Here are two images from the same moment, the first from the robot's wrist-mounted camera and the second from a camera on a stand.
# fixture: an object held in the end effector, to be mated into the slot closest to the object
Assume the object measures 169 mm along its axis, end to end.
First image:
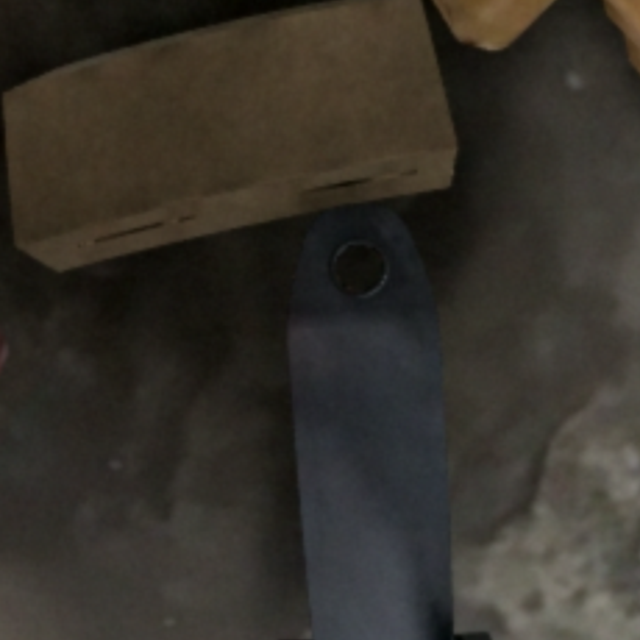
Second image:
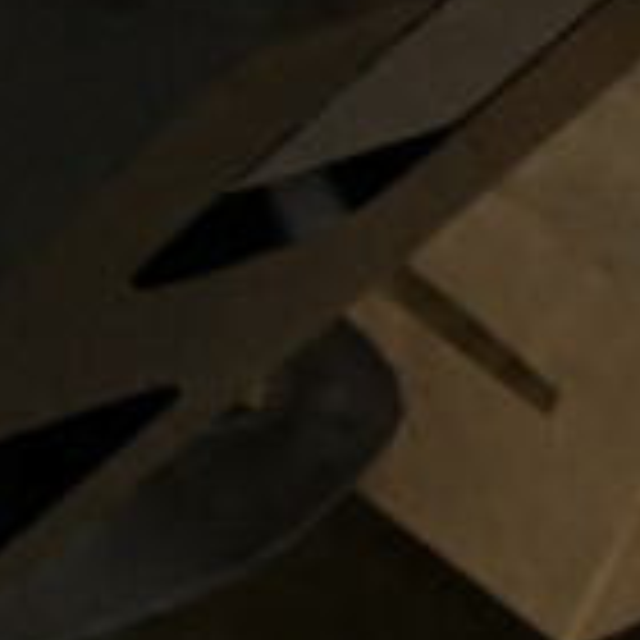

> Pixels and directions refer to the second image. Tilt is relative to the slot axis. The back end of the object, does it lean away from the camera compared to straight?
Yes
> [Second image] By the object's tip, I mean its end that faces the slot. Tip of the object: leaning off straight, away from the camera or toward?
Toward
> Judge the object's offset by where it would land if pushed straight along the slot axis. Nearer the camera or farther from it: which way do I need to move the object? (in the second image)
Nearer the camera.
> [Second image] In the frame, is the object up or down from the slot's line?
It's down from the line in the frame.
